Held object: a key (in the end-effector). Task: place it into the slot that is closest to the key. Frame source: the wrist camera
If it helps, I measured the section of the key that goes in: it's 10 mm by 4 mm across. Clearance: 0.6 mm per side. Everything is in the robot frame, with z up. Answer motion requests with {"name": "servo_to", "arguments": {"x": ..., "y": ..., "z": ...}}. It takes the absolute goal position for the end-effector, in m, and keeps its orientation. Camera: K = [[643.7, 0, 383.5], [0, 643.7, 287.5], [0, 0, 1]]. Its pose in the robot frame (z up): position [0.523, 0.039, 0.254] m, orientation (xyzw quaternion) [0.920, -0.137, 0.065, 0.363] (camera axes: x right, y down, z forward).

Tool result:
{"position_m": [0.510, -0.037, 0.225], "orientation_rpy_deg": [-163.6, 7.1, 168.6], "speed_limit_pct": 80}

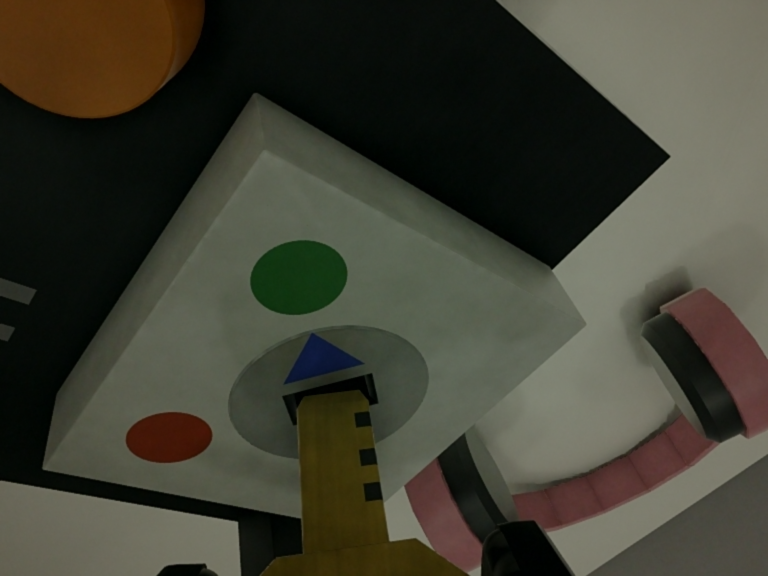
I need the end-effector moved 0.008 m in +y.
{"name": "servo_to", "arguments": {"x": 0.510, "y": -0.029, "z": 0.225}}

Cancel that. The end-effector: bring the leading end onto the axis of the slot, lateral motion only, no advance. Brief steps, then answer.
Now at [0.510, -0.037, 0.225]
Move by [0.000, -0.003, 0.000]
x: 0.510 + 0.000 = 0.510
y: -0.037 - 0.003 = -0.040
z: 0.225 + 0.000 = 0.225
Answer: {"name": "servo_to", "arguments": {"x": 0.510, "y": -0.040, "z": 0.225}}
